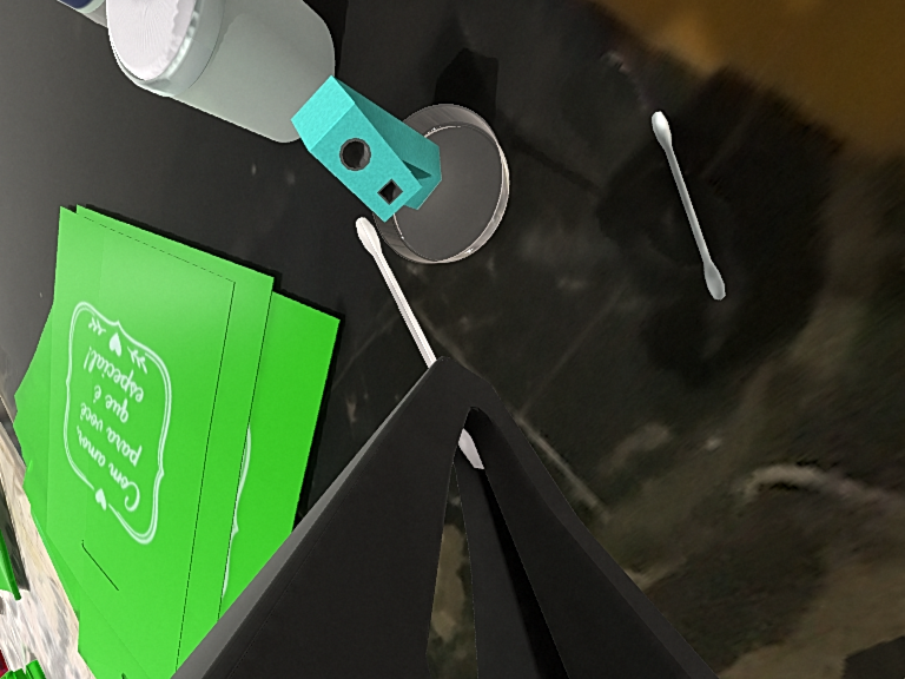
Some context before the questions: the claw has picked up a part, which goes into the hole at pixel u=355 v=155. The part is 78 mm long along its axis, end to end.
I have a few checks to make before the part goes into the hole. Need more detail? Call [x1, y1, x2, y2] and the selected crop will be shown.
[240, 120, 440, 320]
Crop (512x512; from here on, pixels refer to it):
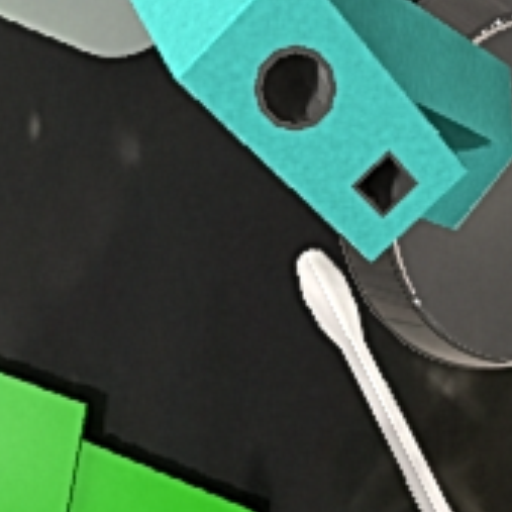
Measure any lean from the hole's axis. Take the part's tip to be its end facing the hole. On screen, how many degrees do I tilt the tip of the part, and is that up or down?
3°, down
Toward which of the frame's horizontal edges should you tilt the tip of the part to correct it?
Toward the bottom edge
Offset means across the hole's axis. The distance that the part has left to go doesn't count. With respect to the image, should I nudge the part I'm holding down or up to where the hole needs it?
up
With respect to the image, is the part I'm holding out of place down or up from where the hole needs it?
down
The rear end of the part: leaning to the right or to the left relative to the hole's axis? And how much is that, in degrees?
left, 2 degrees
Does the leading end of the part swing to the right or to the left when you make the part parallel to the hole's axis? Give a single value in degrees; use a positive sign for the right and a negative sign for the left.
-2
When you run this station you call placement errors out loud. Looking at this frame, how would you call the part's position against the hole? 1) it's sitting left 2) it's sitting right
1
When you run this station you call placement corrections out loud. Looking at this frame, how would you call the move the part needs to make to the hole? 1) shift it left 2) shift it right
2
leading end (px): [308, 256]
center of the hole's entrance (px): [296, 89]
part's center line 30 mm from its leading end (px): [399, 438]
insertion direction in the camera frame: [-0.46, -0.71, 0.53]
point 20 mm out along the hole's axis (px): [351, 167]
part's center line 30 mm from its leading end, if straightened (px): [409, 423]
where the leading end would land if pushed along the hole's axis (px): [241, 145]
